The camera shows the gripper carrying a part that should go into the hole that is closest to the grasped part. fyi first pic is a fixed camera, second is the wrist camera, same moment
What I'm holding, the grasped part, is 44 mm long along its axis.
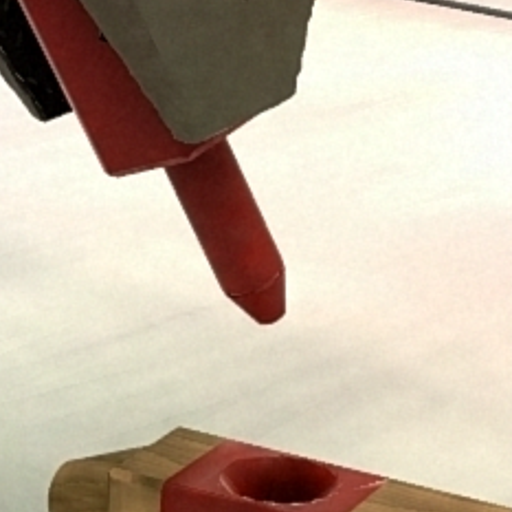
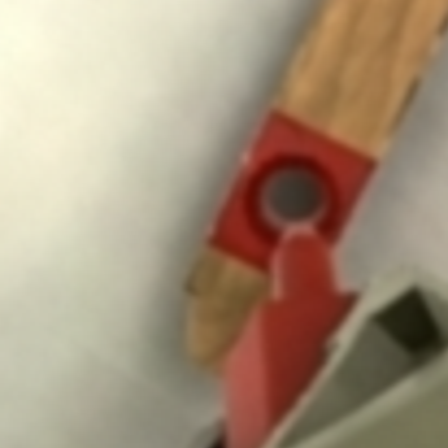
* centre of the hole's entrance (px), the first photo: (279, 479)
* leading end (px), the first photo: (272, 318)
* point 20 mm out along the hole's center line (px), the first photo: (290, 302)
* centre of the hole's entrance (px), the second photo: (291, 202)
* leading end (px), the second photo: (300, 234)
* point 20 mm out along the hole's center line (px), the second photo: (282, 220)
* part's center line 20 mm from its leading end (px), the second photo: (314, 343)
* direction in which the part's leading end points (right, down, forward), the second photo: [-0.11, -0.56, 0.82]
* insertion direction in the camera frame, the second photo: [-0.01, -0.13, 0.99]
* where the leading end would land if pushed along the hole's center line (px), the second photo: (306, 216)
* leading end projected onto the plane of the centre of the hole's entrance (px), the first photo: (262, 485)
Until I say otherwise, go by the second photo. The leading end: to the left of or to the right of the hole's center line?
right
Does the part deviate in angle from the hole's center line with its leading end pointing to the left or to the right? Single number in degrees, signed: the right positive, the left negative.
-6
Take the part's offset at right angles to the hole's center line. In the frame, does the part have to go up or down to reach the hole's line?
It has to go up in the frame.
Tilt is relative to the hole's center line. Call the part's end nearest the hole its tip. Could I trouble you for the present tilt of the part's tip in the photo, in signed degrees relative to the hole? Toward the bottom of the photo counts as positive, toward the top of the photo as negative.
-27°
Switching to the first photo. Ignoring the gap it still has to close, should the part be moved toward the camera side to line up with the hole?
No
